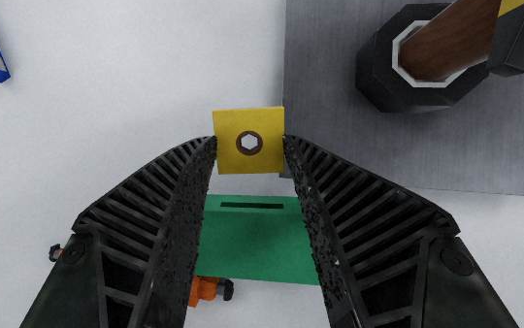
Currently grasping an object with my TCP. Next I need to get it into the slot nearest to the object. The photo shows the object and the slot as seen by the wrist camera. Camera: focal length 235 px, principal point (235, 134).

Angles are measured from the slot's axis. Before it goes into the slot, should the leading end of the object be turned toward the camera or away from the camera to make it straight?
toward

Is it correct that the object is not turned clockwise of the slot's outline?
Yes
